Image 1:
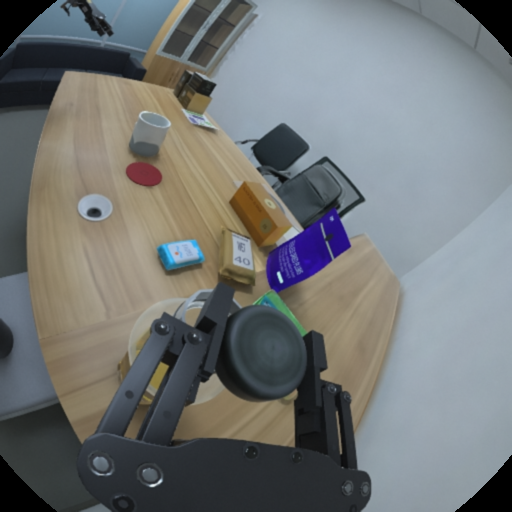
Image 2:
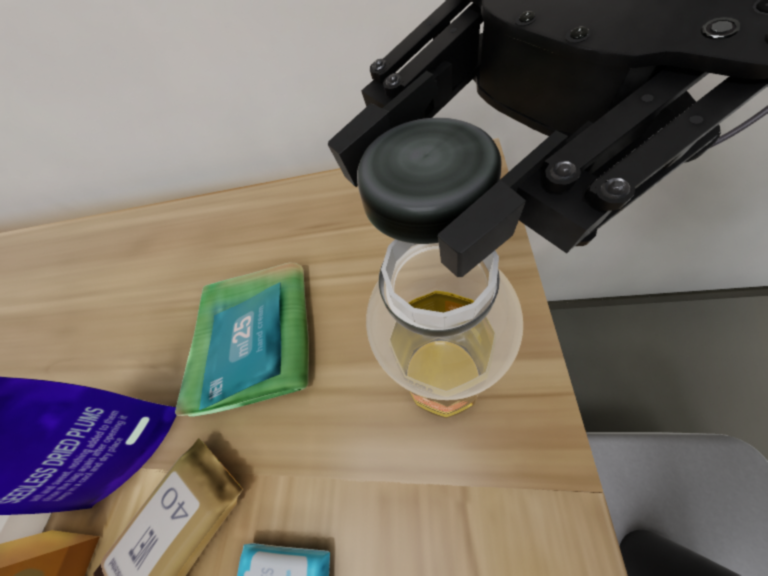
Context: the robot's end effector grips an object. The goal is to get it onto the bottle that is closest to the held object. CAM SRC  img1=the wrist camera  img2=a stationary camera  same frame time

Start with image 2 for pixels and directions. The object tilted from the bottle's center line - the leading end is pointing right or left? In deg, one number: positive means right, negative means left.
-2.1
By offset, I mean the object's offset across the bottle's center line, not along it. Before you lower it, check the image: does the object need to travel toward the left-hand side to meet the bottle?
No
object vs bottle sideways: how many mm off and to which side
2 mm, left
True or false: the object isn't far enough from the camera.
False
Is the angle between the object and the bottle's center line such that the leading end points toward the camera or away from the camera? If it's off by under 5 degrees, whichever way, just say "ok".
ok
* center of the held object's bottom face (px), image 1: (255, 355)
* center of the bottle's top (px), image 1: (218, 322)
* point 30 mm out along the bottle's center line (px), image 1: (254, 293)
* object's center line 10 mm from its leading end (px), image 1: (268, 350)
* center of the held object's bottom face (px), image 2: (426, 192)
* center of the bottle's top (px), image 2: (437, 263)
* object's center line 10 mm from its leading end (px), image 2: (425, 165)
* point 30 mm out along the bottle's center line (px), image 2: (435, 187)
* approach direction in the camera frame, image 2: [0.20, 0.45, 0.87]
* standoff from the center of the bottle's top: 9 mm
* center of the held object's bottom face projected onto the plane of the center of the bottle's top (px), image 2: (428, 211)
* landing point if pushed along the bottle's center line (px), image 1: (244, 360)
